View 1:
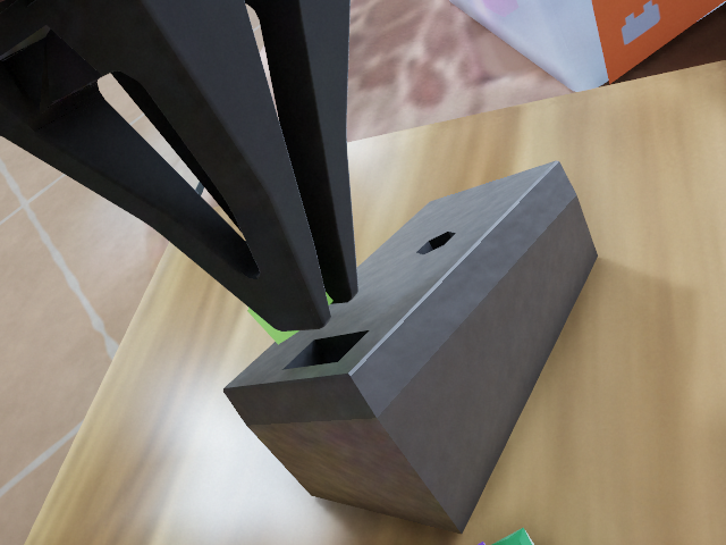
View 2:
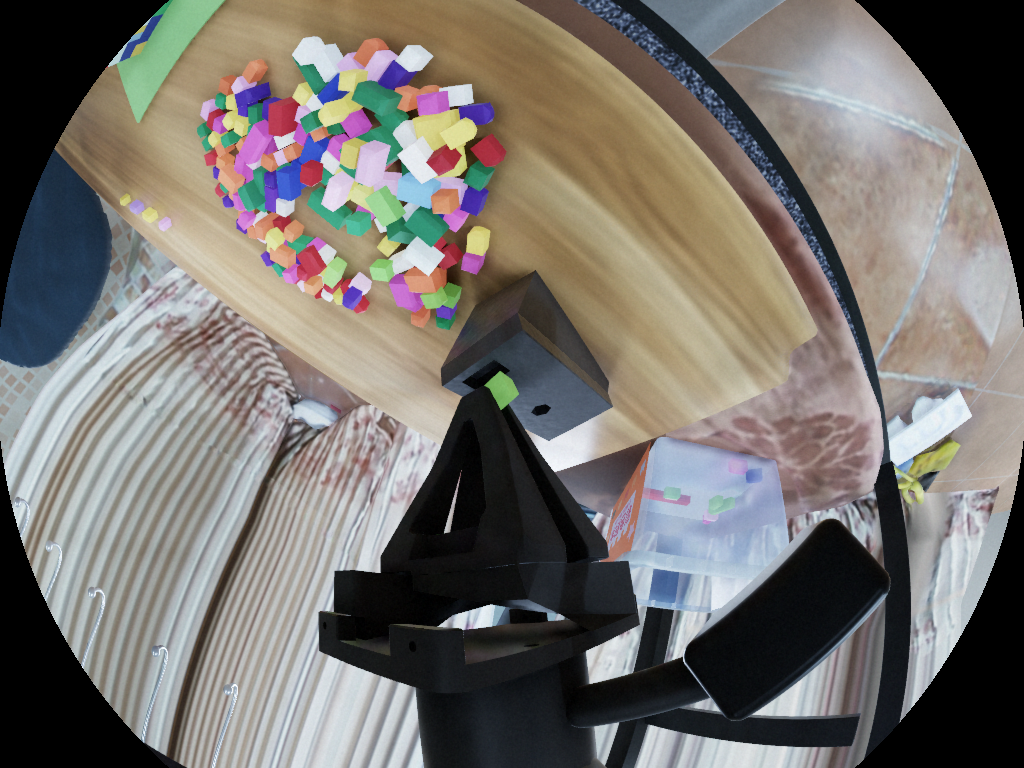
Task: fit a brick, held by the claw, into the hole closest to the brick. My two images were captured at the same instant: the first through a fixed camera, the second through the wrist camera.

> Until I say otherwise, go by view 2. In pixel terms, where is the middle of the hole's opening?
(485, 376)

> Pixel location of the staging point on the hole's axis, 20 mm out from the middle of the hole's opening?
(492, 414)

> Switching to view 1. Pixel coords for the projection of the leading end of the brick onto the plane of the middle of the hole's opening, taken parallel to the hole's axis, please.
(323, 348)

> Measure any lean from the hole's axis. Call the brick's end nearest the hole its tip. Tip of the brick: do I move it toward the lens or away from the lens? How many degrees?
Away from the lens, 9°

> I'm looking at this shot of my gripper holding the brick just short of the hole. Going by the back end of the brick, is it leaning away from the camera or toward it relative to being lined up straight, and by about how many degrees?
Away from the camera, 9°

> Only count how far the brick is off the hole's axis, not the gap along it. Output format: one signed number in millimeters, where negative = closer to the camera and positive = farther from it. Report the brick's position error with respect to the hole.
2.0

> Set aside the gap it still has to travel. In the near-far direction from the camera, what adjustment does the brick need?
Move it nearer the camera.

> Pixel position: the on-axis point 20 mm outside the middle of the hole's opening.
(274, 270)

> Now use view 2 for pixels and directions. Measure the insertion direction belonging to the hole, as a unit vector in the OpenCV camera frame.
[-0.17, -0.78, 0.60]

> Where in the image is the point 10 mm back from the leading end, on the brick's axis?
(499, 403)

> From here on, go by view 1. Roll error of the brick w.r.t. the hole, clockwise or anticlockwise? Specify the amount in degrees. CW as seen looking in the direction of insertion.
Clockwise, 1°

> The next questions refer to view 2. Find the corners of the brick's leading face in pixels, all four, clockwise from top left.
(473, 395), (500, 370), (512, 379), (485, 403)

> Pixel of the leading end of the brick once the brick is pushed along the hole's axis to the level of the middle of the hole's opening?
(490, 375)

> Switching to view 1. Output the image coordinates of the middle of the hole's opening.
(325, 350)

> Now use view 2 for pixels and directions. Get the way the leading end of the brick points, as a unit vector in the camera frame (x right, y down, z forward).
[-0.31, -0.63, 0.71]

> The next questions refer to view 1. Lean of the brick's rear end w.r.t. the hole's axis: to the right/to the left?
Left

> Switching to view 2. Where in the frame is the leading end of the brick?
(492, 387)

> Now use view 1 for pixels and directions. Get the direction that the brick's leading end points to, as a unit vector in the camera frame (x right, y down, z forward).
[0.67, 0.74, 0.10]

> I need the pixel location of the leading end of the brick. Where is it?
(306, 321)

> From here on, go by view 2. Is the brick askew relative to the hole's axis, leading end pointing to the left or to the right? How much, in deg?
Left, 9°

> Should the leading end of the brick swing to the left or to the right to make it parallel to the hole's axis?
Right
